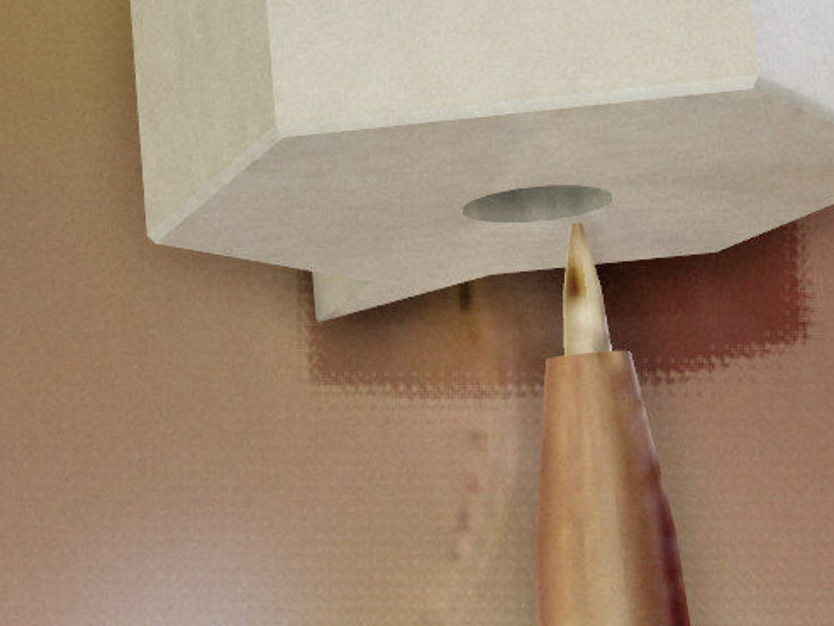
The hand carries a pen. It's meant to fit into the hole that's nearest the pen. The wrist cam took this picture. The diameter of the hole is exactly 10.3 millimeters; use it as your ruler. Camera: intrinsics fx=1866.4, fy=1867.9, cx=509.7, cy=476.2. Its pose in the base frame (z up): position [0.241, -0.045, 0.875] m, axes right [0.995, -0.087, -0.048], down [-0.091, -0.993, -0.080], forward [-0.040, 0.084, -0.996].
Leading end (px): (576, 224)
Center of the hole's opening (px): (537, 204)
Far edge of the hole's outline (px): (539, 221)
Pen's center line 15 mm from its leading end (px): (598, 459)
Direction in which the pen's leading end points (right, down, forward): [-0.09, -1.00, 0.01]
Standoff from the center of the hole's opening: 3 mm
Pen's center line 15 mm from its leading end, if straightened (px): (597, 458)
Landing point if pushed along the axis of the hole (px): (571, 179)
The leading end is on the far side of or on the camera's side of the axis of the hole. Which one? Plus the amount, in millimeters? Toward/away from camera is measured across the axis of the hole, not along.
6 mm to the camera's side
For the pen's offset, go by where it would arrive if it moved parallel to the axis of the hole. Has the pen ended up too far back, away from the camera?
No
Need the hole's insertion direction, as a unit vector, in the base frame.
[0.00, 1.00, 0.00]
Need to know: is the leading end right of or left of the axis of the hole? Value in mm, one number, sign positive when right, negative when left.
2
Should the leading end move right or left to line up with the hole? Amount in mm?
2 mm left
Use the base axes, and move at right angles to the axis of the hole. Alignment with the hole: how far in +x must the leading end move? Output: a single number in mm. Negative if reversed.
-2
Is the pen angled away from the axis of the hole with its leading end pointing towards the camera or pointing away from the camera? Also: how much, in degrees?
4° towards
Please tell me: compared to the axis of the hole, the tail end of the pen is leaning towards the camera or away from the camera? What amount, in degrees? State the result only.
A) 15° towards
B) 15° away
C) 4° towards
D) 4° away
D
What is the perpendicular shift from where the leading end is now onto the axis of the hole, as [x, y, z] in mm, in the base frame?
[-2.4, 0.0, -6.2]
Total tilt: 4°
